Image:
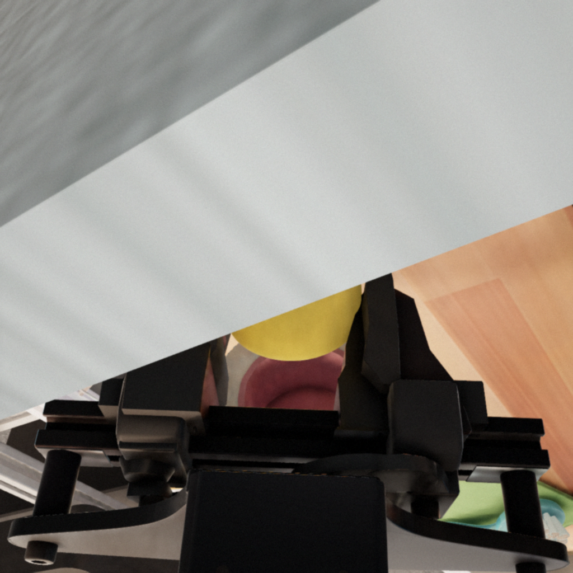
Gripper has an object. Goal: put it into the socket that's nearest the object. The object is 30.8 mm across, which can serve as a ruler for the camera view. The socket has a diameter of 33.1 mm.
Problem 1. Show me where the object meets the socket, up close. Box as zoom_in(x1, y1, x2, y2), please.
zoom_in(150, 180, 470, 500)
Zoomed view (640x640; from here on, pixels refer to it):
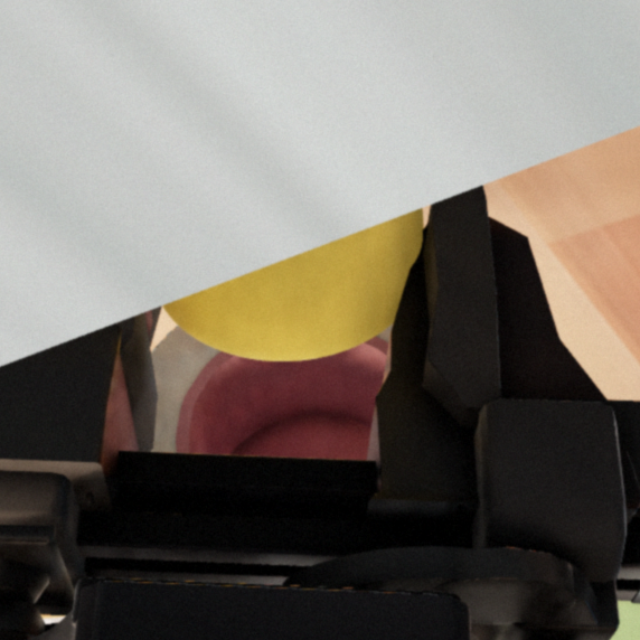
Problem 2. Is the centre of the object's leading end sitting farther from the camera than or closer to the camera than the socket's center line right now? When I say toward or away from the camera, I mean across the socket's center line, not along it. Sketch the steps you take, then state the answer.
Leading end at [288, 273], socket at [307, 429]
Gap along the axis ≈ 41.8 mm
Pushed straight in, it lands at [306, 453]
Its miss has a component of 24.3 px closer to the camera
Scale that way ≈ 6.31 px/mm
Offset = 24.3 / 6.31 = 3.9 mm
Final answer: Closer
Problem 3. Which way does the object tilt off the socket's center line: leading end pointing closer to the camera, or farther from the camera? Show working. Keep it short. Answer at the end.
Leading end at [288, 273]
10 mm back along its center line: [284, 207]
If it were straight, that would be at [283, 219]
The difference has a component of 12.0 px farther from the camera
At about 7.06 px/mm, that's 12.0 / 7.06 = 1.7 mm
Its rear end leans asin(1.7 / 10) = 10° that way, so its leading end points closer to the camera
Final answer: Closer
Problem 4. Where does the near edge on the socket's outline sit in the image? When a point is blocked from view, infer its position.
[318, 539]
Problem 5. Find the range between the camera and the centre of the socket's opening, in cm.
19.3 cm
